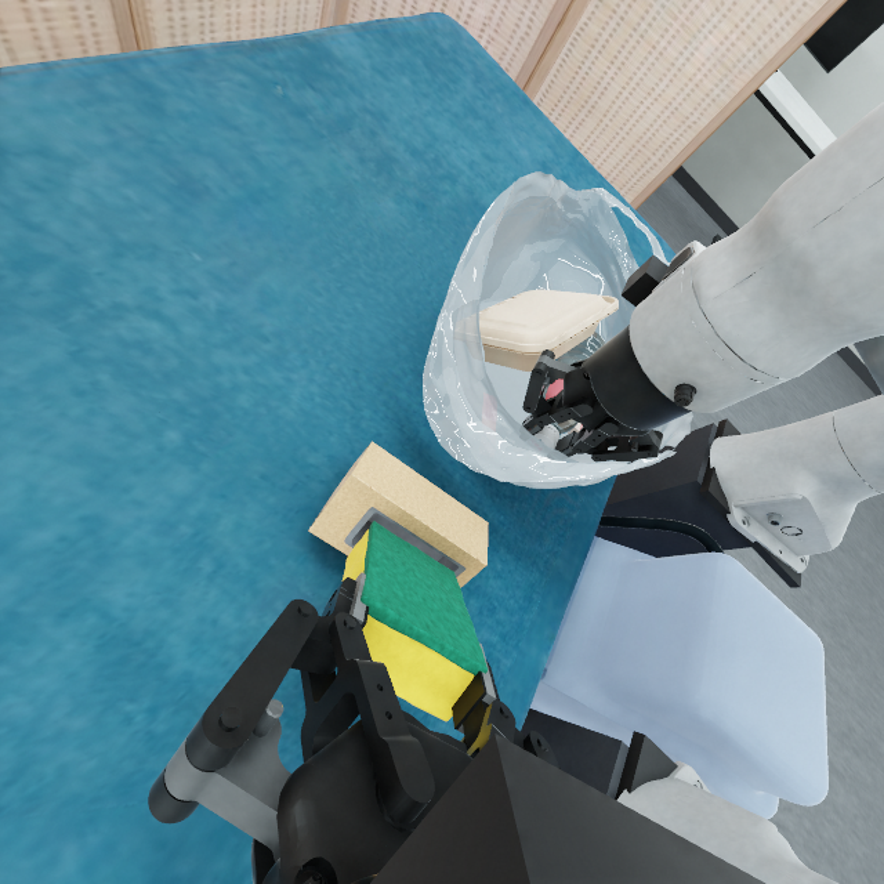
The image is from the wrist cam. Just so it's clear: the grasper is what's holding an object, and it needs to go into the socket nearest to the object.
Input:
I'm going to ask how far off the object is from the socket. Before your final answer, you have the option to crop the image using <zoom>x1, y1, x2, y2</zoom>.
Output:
<zoom>280, 480, 580, 780</zoom>
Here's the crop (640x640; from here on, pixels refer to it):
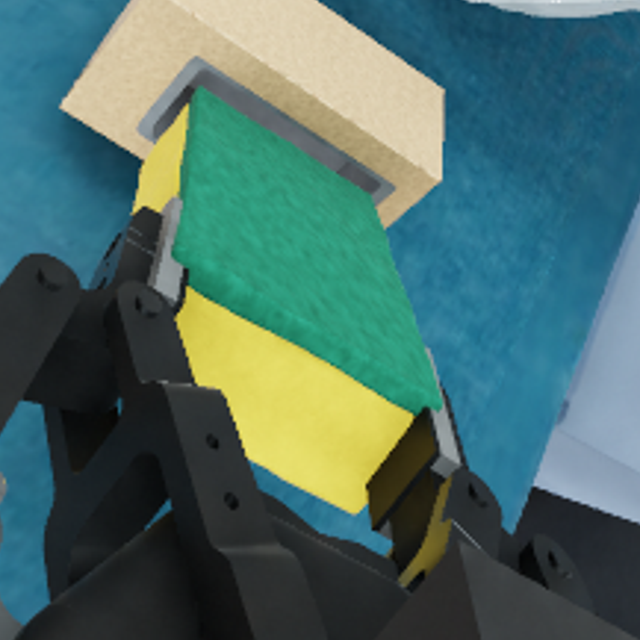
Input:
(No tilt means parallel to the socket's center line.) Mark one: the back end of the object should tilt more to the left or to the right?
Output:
left
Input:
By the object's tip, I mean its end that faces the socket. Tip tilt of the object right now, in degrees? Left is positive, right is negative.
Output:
+9°
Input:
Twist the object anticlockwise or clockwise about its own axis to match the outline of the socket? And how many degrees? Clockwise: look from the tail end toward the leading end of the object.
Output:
0°
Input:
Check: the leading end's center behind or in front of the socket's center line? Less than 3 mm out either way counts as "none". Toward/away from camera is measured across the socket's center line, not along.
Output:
none
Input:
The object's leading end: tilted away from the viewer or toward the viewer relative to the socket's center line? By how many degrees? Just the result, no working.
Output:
away, 21°
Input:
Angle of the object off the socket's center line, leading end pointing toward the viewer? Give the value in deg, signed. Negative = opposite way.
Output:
-21
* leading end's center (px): (257, 180)
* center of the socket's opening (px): (264, 158)
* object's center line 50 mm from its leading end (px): (262, 264)
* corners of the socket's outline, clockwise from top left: (203, 65), (383, 184), (318, 242), (146, 132)
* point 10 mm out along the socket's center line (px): (258, 180)
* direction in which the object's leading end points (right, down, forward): [-0.13, -0.14, 0.98]
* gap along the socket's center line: 8 mm
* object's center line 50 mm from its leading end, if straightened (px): (219, 311)
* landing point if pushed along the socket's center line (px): (262, 162)
